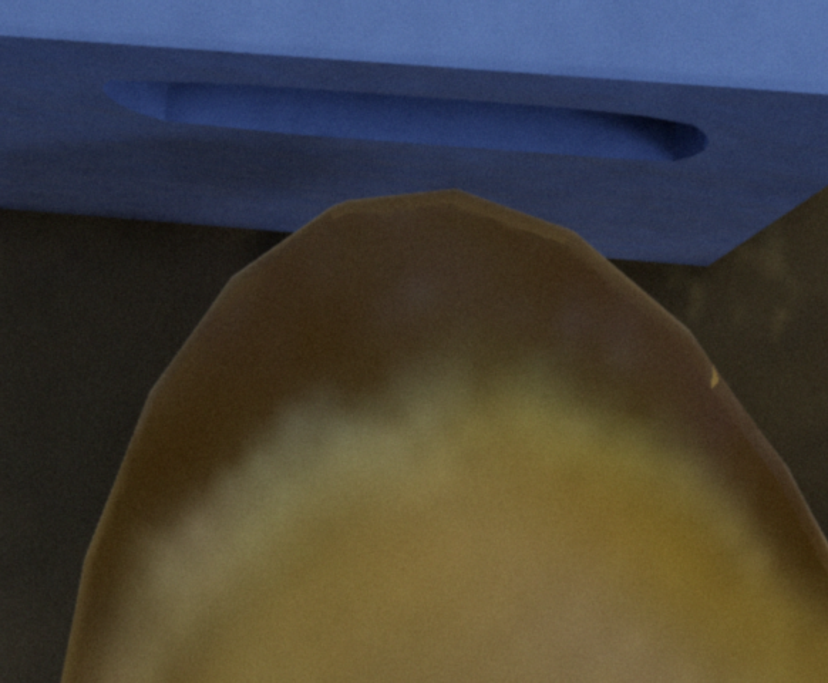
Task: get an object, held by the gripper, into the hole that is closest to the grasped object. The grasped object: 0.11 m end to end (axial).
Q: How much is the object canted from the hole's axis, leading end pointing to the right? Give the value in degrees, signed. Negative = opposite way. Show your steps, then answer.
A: Leading end at (400, 195)
30 mm back along its center line: (442, 607)
If it were straight, that would be at (362, 609)
The difference has a component of 79.8 px to the right
At about 13.91 px/mm, that's 79.8 / 13.91 = 5.7 mm
Its tail end leans asin(5.7 / 30) = 11° that way, so its leading end points to the left
Final answer: -11

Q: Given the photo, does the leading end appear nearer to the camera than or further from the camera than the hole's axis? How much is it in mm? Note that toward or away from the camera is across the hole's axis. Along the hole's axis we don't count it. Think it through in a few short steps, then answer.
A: Leading end at (400, 195), hole at (405, 121)
Gap along the axis ≈ 6.1 mm
Pushed straight in, it lands at (408, 112)
Its miss has a component of 8.8 px nearer to the camera
Scale that way ≈ 3.41 px/mm
Offset = 8.8 / 3.41 = 2.6 mm
Final answer: Nearer, 2.6 mm

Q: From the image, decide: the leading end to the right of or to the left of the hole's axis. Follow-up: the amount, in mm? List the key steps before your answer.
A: Leading end at (400, 195), hole at (405, 121)
Gap along the axis ≈ 6.1 mm
Pushed straight in, it lands at (408, 112)
Its miss has a component of 2.6 px to the right
Scale that way ≈ 13.47 px/mm
Offset = 2.6 / 13.47 = 0.2 mm
Final answer: Right, 0.2 mm

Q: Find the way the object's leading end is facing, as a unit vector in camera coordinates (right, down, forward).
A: [-0.10, -0.99, 0.03]

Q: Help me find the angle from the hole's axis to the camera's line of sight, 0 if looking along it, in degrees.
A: 76°

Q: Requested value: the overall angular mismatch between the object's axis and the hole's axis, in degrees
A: 11°
